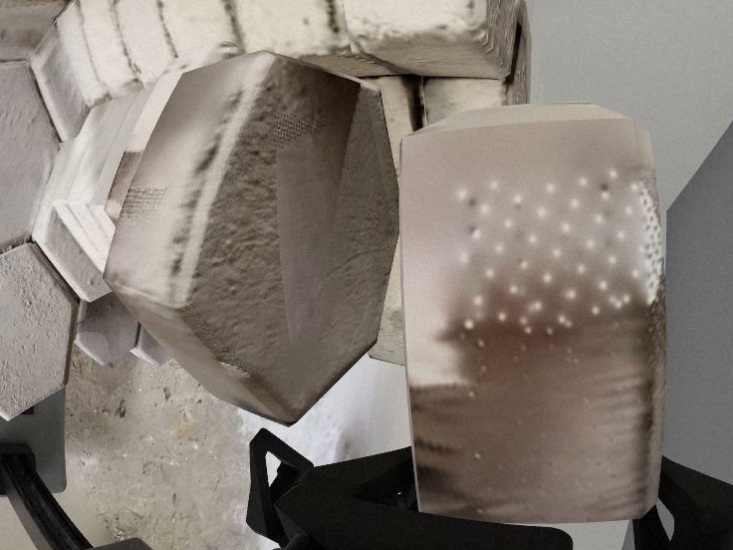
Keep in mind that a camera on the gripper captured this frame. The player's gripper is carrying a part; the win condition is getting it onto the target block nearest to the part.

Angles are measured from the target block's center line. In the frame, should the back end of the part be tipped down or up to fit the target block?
down

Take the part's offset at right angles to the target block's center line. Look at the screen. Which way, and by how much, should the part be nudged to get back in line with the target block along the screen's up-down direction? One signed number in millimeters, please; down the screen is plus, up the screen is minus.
-31.7 mm

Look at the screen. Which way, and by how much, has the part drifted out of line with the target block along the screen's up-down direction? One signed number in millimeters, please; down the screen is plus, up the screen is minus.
+31.7 mm
